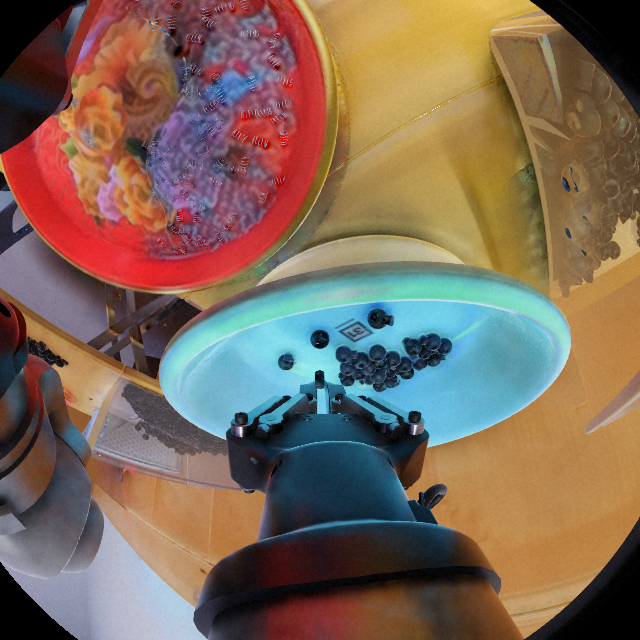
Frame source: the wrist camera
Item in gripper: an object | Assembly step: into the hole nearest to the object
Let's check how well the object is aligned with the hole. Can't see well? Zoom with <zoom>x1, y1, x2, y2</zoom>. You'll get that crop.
<zoom>260, 330, 360, 430</zoom>
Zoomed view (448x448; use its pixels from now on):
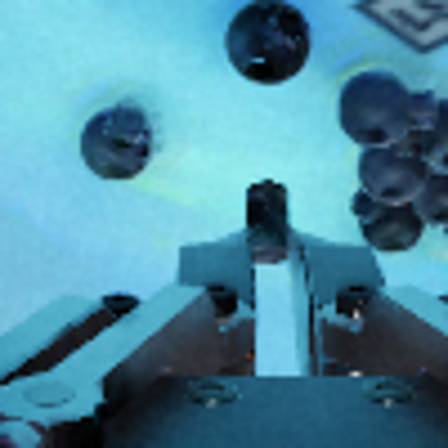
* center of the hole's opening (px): [268, 70]
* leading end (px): [267, 181]
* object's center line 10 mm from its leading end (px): [267, 228]
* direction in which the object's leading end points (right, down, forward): [-0.02, -0.80, 0.60]
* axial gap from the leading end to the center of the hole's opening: 26.0 mm
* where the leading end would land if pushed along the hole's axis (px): [267, 66]
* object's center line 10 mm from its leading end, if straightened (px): [267, 228]
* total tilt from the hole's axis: 1 deg
